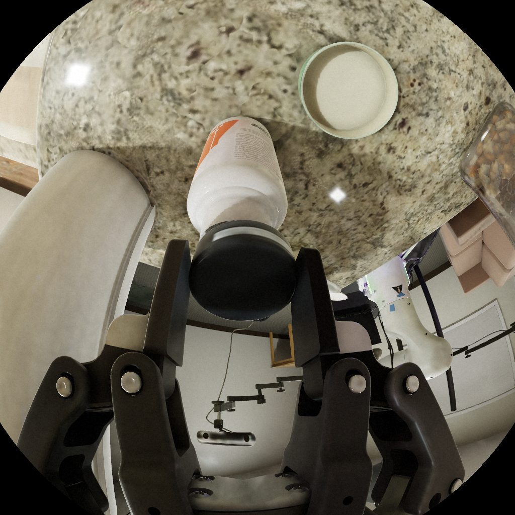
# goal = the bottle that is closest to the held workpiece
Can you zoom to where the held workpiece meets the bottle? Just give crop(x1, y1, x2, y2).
crop(150, 160, 330, 340)
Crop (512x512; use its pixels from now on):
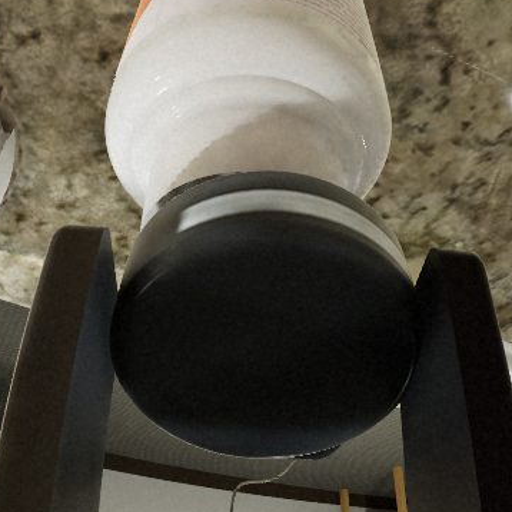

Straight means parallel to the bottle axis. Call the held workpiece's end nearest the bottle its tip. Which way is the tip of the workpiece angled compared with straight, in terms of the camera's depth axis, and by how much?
Away from the camera, 18°

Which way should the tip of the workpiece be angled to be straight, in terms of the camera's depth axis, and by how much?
Toward the camera, 18°

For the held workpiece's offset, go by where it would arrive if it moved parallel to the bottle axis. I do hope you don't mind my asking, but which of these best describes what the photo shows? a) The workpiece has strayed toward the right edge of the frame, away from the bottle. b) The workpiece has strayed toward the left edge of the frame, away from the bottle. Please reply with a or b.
a

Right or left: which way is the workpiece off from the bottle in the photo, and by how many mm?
Right, 3.0 mm

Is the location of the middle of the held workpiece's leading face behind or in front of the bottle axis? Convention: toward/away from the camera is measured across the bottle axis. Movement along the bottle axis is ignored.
behind

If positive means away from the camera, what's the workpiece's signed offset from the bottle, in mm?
+0.7 mm

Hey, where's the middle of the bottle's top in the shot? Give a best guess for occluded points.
(245, 248)

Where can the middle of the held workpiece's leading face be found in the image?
(266, 297)

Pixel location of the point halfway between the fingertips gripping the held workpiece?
(270, 281)

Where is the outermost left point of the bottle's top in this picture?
(139, 248)

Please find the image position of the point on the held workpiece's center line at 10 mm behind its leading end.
(267, 345)

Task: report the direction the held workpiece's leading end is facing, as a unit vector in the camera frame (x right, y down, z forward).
[-0.07, -0.59, 0.80]

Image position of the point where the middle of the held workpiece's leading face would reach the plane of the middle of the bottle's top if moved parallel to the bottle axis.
(265, 251)
